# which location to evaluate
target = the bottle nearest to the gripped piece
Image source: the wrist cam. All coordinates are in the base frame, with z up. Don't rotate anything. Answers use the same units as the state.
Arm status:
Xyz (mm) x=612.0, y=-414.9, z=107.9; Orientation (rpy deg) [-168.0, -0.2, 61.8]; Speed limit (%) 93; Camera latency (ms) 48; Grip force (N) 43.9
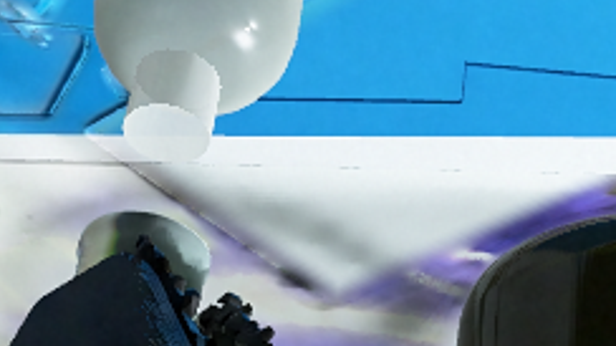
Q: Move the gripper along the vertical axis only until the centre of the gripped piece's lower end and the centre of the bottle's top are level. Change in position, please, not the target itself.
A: x=0.0, y=0.0, z=-21.9
